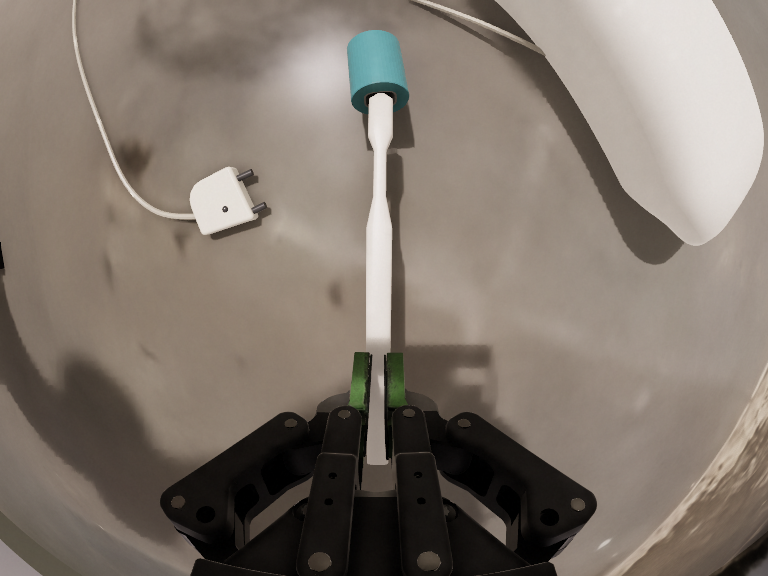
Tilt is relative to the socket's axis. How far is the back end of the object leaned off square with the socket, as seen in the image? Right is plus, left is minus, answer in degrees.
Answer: -7.1°
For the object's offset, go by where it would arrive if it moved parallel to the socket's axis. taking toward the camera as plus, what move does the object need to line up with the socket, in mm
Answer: -7.1 mm
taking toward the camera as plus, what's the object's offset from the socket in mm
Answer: +7.1 mm
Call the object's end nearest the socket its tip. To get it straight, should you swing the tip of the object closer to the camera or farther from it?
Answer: farther
